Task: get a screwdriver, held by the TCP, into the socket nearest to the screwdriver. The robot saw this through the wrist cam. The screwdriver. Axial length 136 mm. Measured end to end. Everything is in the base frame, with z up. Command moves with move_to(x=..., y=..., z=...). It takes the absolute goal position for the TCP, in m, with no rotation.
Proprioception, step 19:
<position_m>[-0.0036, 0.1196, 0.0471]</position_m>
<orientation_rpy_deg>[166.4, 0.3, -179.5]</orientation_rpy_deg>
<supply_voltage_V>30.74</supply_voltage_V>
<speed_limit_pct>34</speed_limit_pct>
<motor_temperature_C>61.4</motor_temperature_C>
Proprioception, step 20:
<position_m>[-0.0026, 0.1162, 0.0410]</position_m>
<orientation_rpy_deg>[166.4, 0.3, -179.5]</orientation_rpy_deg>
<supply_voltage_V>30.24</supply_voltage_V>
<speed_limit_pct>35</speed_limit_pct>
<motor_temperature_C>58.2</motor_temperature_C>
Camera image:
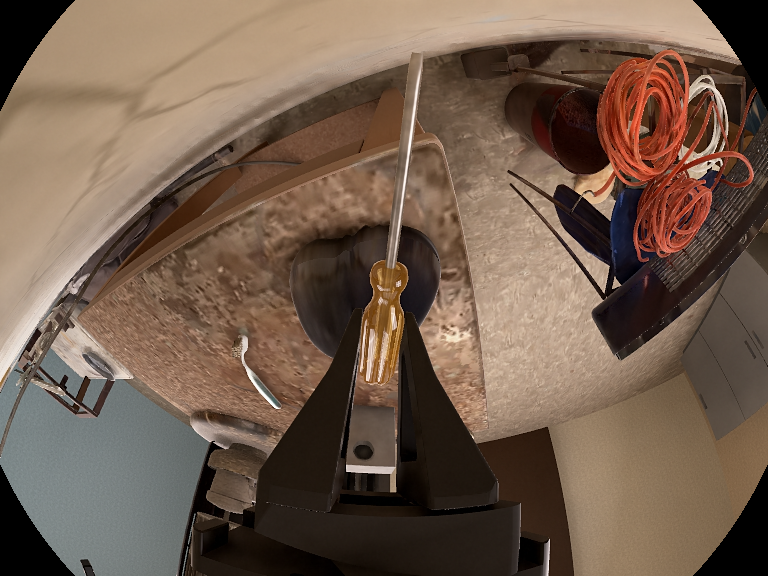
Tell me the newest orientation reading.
[166.4, 0.3, -179.5]
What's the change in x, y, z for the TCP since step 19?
[0.0010, -0.0034, -0.0061]
